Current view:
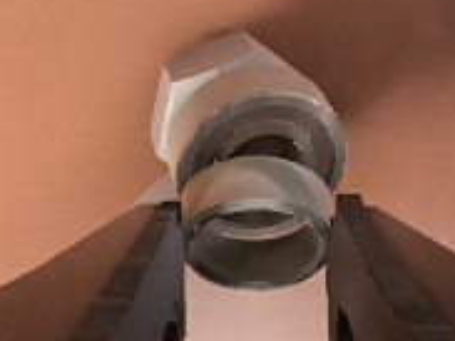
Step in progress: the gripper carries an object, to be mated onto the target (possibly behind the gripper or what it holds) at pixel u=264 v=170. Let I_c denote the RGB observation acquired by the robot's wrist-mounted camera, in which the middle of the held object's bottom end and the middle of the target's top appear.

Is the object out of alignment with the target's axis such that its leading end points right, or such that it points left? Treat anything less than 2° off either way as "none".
right
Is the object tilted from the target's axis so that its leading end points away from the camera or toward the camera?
toward
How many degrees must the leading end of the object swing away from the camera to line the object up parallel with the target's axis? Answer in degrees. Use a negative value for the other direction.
10
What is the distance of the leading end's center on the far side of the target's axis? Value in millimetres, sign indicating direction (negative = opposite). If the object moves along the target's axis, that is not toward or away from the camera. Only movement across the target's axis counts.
0.5
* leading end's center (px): (255, 201)
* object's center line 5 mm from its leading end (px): (256, 236)
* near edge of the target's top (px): (236, 100)
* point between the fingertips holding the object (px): (256, 246)
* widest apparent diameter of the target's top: 179 px
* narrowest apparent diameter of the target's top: 140 px
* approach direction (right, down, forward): [-0.22, -0.53, 0.82]
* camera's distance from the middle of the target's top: 11.0 cm
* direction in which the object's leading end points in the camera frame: [0.00, -0.73, 0.68]
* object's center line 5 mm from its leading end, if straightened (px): (266, 228)
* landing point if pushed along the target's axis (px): (247, 180)
